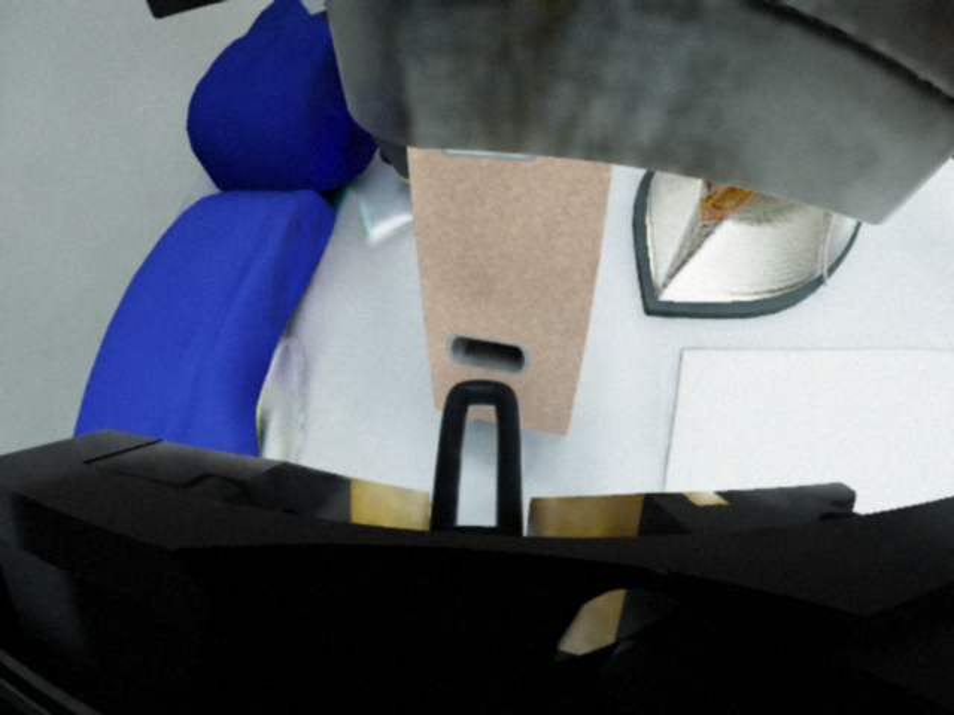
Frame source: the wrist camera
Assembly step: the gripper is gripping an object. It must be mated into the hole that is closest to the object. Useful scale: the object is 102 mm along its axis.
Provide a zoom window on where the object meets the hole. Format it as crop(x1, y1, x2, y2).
crop(260, 220, 630, 590)
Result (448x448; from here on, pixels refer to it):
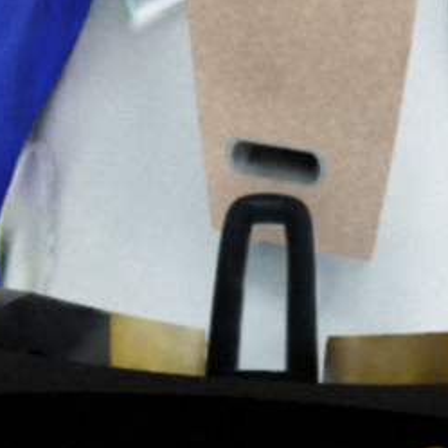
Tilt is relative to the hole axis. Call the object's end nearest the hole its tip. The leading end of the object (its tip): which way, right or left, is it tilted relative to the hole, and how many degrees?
Left, 15°
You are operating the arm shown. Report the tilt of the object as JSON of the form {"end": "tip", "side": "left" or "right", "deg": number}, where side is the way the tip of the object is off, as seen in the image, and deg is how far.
{"end": "tip", "side": "left", "deg": 15}
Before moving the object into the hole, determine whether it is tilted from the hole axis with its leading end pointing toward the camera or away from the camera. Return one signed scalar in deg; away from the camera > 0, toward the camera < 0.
-6
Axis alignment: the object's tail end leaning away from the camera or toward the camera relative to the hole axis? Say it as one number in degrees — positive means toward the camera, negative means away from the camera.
-6
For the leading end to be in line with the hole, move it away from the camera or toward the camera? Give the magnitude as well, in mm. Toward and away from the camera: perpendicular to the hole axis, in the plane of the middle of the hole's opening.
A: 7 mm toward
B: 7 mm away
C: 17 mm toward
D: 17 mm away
B
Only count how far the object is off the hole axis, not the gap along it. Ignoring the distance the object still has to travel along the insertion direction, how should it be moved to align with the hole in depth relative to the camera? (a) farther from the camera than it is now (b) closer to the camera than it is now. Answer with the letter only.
a
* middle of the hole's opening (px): x=275, y=162
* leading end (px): x=269, y=197
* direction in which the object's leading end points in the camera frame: [0.04, -0.79, 0.61]
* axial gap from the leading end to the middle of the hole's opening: 18 mm
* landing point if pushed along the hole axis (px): x=288, y=146
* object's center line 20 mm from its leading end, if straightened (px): x=241, y=268
